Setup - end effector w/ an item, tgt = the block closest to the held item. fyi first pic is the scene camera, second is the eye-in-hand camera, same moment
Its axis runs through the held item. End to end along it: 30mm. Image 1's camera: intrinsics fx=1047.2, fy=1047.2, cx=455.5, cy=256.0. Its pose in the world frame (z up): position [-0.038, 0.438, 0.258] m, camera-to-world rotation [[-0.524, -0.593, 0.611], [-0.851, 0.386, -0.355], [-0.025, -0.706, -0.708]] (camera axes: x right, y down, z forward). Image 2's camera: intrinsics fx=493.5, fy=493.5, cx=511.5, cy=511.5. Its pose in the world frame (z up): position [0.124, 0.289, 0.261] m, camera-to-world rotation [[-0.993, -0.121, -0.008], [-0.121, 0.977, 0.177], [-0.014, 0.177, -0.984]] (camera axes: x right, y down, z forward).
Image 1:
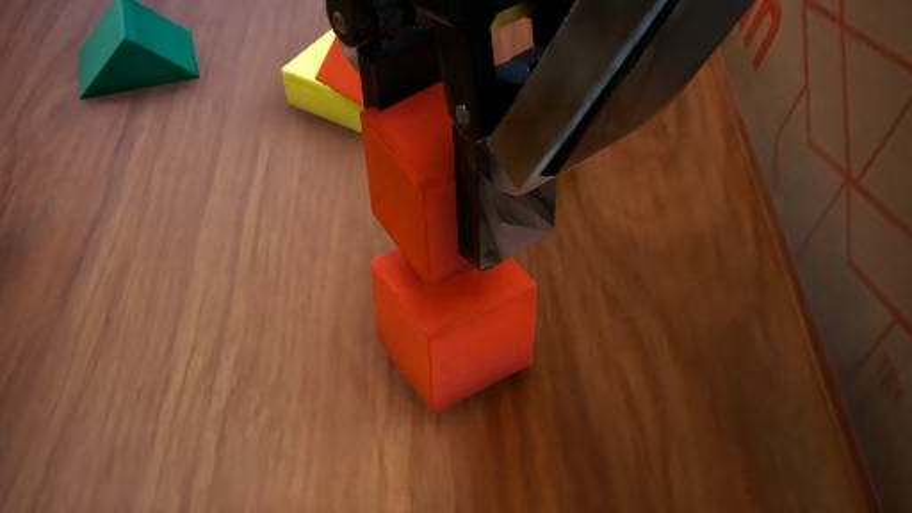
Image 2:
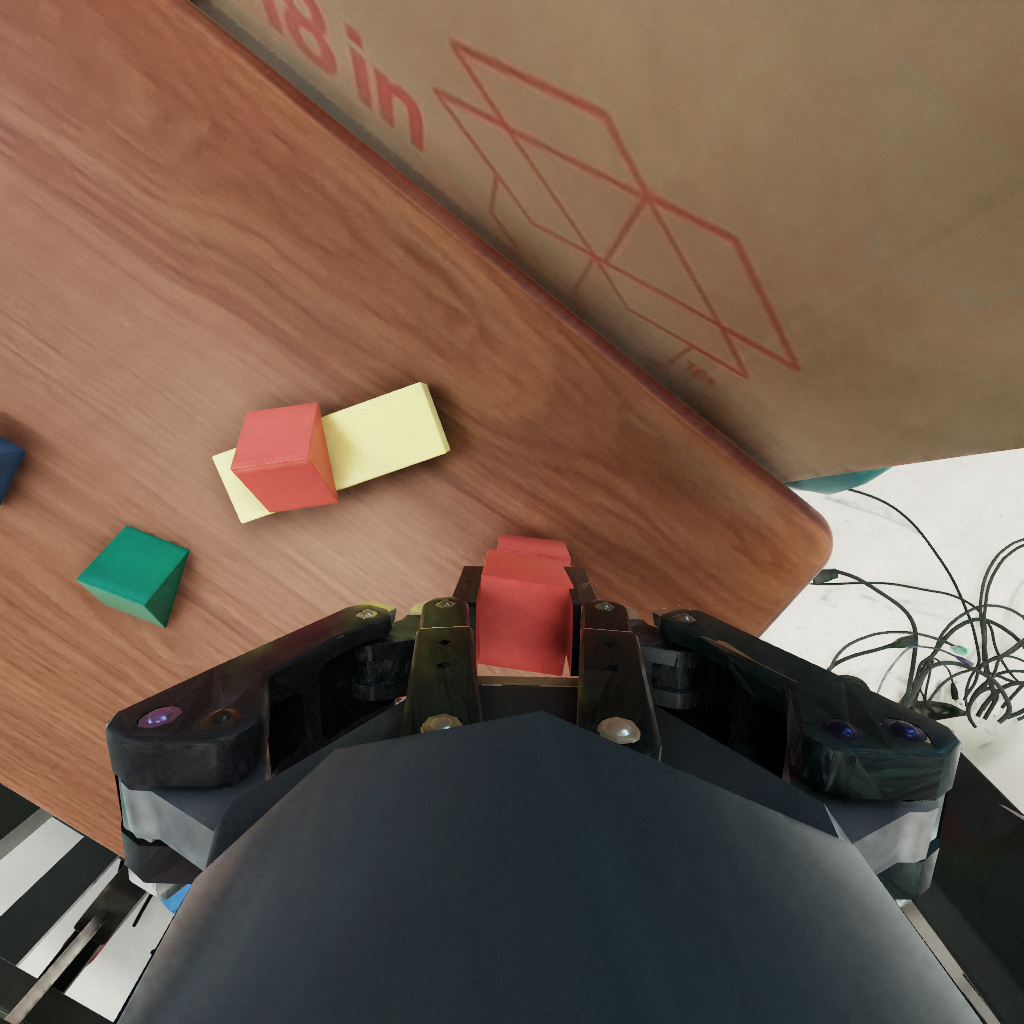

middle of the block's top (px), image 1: (451, 272)
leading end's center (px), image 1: (453, 226)
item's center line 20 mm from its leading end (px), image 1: (450, 161)
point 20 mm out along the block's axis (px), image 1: (449, 209)
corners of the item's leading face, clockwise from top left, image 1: (370, 212), (475, 170), (540, 241), (429, 290)
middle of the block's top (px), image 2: (529, 591)
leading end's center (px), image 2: (522, 592)
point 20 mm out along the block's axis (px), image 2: (530, 610)
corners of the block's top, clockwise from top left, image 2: (496, 549), (571, 558), (560, 631), (487, 622)
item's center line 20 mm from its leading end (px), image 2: (522, 614)
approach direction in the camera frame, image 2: [0.01, -0.18, 0.98]
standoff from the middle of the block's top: 10.9 mm
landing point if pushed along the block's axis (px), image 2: (522, 583)
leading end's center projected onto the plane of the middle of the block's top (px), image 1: (455, 260)
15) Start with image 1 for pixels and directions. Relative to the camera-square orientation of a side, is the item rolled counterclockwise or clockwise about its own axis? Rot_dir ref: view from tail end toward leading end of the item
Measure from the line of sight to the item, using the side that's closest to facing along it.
counterclockwise
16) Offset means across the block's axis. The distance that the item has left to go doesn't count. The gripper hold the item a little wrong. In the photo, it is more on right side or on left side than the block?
Right side
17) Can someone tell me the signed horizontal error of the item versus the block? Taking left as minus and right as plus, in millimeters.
+1.0 mm
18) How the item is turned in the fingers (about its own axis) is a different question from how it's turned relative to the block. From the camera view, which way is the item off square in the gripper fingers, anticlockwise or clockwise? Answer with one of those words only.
clockwise
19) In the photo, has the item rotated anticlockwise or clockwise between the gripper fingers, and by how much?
It has rotated 8° clockwise between the fingers.
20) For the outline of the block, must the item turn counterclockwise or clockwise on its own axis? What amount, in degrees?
counterclockwise, 2°
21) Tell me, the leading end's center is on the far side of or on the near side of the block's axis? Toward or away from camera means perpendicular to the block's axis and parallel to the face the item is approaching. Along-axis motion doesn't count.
far side
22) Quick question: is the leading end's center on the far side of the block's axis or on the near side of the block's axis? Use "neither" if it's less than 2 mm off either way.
far side
